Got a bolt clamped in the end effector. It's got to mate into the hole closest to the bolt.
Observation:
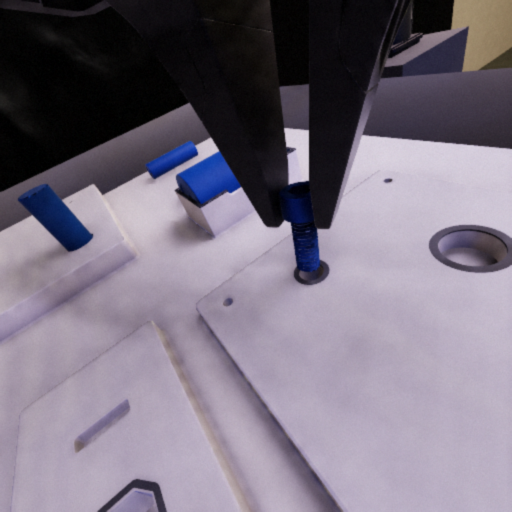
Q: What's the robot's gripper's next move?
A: Swing the bolt's top 6° to the left and 6° nearer to the camera, pivoting on its bottom. Then guide it straight in.
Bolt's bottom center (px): (308, 265)
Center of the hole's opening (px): (311, 271)
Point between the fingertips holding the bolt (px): (305, 221)
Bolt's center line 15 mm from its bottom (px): (304, 228)
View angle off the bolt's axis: 52°
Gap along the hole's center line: 2.9 mm
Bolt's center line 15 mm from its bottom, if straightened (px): (299, 232)
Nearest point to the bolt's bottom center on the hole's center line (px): (309, 265)
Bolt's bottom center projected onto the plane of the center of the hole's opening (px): (309, 271)
